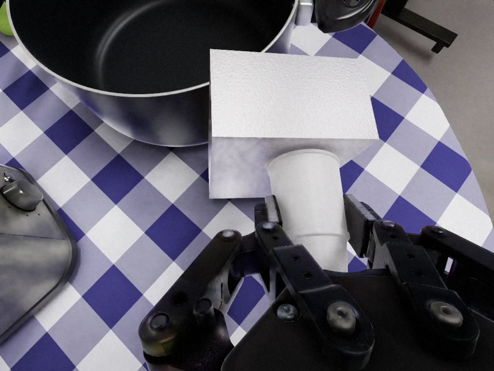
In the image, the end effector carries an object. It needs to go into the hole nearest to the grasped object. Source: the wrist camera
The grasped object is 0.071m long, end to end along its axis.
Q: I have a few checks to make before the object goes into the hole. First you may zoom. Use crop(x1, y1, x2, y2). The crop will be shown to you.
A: crop(190, 70, 400, 280)
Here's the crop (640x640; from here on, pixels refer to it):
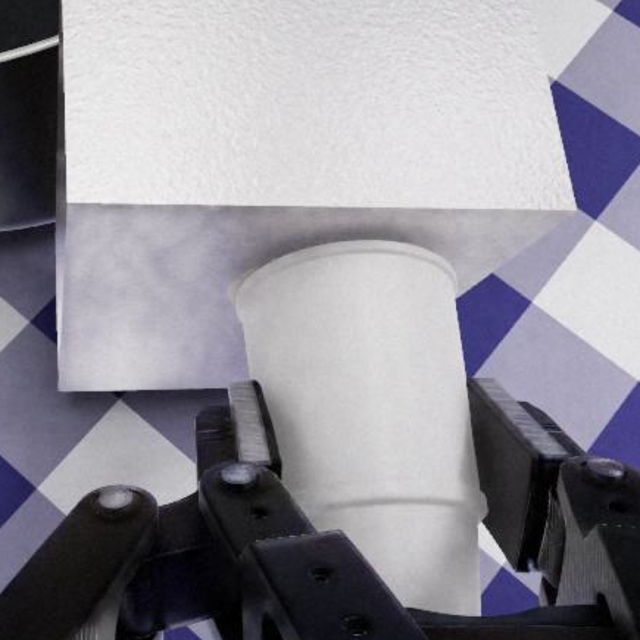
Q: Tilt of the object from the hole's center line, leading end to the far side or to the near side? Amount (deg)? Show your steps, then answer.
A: If it were straight, the object would be seen about 71° from end-on
It's seen about 62° from end-on
Its tail end leans 71 - 62 = 9° to the near side, so its leading end points to the far side
=> 9° to the far side
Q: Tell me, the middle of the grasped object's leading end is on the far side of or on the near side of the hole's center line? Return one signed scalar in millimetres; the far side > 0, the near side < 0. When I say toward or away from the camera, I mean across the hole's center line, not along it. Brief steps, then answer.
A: Leading end at (343, 295), hole at (335, 285)
Gap along the axis ≈ 5.2 mm
Pushed straight in, it lands at (341, 273)
Its miss has a component of 12.0 px to the near side
Scale that way ≈ 1.58 px/mm
Offset = 12.0 / 1.58 = 7.6 mm
=> -7.6
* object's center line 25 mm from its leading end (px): (357, 404)
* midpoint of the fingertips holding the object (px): (353, 415)
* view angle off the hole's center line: 70°
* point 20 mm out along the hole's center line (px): (346, 371)
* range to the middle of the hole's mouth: 18.5 cm
